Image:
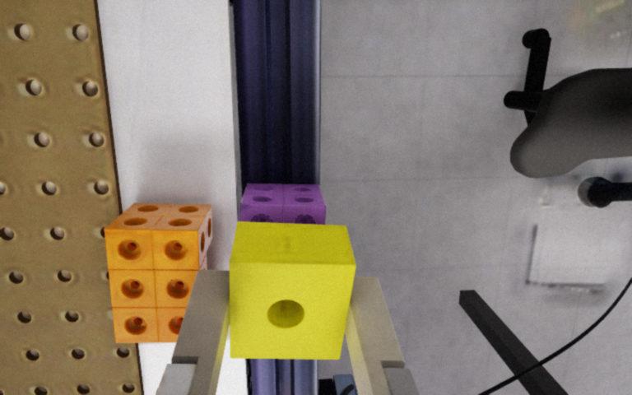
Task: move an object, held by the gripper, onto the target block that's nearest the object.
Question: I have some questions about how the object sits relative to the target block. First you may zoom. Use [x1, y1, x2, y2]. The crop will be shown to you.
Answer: [160, 175, 380, 395]
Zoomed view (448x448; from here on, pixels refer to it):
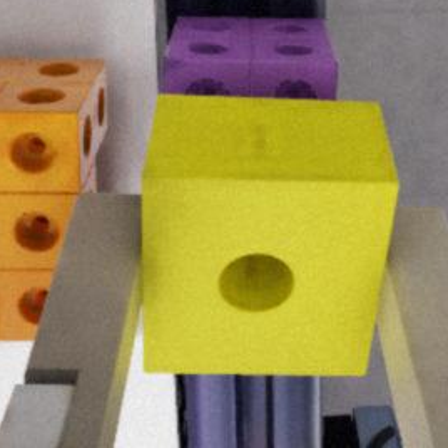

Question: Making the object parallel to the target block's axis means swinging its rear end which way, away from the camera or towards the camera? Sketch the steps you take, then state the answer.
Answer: Leading end at (262, 192)
30 mm back along its center line: (264, 284)
If it were straight, that would be at (265, 260)
The difference has a component of 25.2 px away from the camera
At about 4.39 px/mm, that's 25.2 / 4.39 = 5.7 mm
Its rear end leans asin(5.7 / 30) = 11° that way, so its leading end points towards the camera
=> Towards

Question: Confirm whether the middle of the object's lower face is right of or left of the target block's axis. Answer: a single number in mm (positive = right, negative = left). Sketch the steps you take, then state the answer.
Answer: Leading end at (262, 192), target block at (249, 176)
Gap along the axis ≈ 8.6 mm
Pushed straight on, it lands at (262, 176)
Its miss has a component of 12.9 px right
Scale that way ≈ 4.11 px/mm
Offset = 12.9 / 4.11 = 3.1 mm
=> 3.1

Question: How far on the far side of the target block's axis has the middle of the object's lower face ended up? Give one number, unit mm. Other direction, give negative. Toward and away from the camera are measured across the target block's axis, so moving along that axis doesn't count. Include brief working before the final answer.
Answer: Leading end at (262, 192), target block at (249, 176)
Gap along the axis ≈ 8.6 mm
Pushed straight on, it lands at (262, 176)
Its miss has a component of 0.7 px away from the camera
Scale that way ≈ 3.76 px/mm
Offset = 0.7 / 3.76 = 0.2 mm
=> 0.2

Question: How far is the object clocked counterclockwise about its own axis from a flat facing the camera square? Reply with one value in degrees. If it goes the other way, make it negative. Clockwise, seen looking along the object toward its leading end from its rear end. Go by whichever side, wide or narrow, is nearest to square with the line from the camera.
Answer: -4

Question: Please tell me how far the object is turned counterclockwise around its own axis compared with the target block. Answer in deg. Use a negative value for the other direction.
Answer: -2
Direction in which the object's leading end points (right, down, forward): [-0.07, -0.46, 0.88]
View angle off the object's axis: 37°
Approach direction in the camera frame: [-0.08, -0.28, 0.96]
